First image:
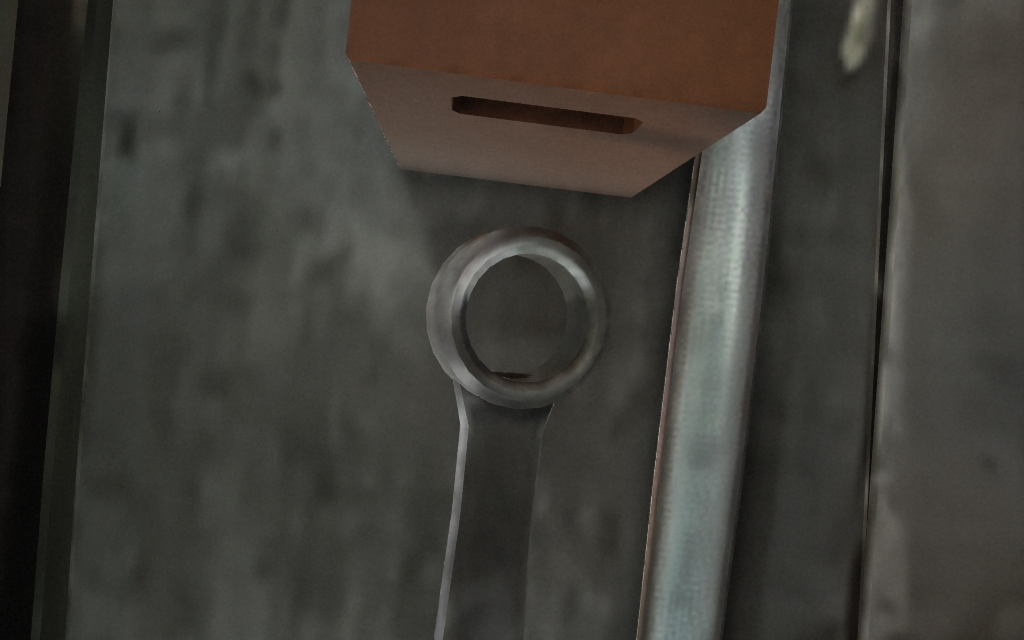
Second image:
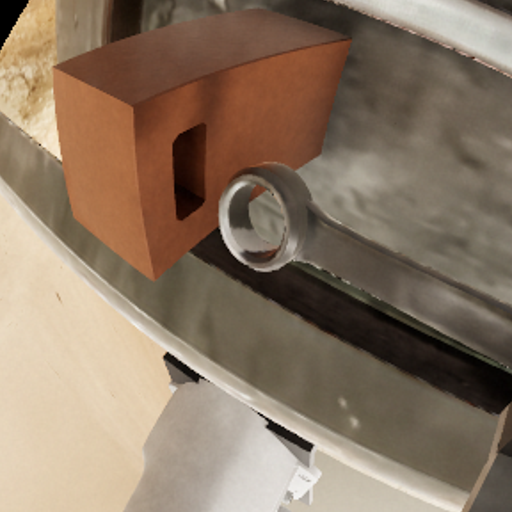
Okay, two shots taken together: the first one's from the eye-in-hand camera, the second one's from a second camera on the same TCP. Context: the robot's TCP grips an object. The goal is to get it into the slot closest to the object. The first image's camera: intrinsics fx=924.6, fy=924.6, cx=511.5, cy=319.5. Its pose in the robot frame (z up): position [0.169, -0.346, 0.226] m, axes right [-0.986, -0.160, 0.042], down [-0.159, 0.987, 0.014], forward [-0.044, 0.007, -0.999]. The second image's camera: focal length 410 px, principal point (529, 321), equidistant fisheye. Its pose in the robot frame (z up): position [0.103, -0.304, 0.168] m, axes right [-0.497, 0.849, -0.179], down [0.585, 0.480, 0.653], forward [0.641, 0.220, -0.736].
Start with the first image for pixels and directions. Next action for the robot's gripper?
Twist the object 15° counterclockwise, as seen from its tail end. Then push it straight in.
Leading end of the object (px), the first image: (528, 227)
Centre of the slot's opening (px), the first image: (545, 116)
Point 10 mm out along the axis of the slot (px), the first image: (535, 195)
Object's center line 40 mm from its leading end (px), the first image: (494, 545)
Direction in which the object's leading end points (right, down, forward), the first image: [0.10, -0.99, -0.02]
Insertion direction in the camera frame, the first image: [0.12, -0.99, -0.01]
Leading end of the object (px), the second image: (228, 197)
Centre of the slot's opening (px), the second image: (189, 173)
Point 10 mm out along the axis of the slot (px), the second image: (217, 188)
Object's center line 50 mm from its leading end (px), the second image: (422, 297)
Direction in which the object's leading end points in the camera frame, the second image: [-0.88, -0.44, -0.19]
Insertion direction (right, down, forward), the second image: [-0.87, -0.45, -0.19]
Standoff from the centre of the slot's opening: 14 mm
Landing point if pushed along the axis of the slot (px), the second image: (189, 175)
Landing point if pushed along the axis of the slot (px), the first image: (541, 115)

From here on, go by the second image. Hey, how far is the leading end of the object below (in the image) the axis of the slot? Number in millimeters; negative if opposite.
0

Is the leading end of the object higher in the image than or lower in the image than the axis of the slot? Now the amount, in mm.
0 mm
